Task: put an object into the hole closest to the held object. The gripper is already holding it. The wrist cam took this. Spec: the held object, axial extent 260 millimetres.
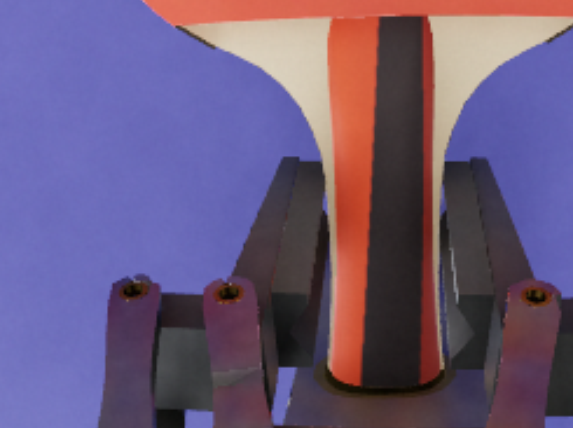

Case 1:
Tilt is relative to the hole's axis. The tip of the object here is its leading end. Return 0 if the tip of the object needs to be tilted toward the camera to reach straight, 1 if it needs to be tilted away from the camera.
0
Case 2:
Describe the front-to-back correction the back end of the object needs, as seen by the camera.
Leaning away from the camera
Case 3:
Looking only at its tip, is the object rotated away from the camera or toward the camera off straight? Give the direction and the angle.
Away from the camera, 6°
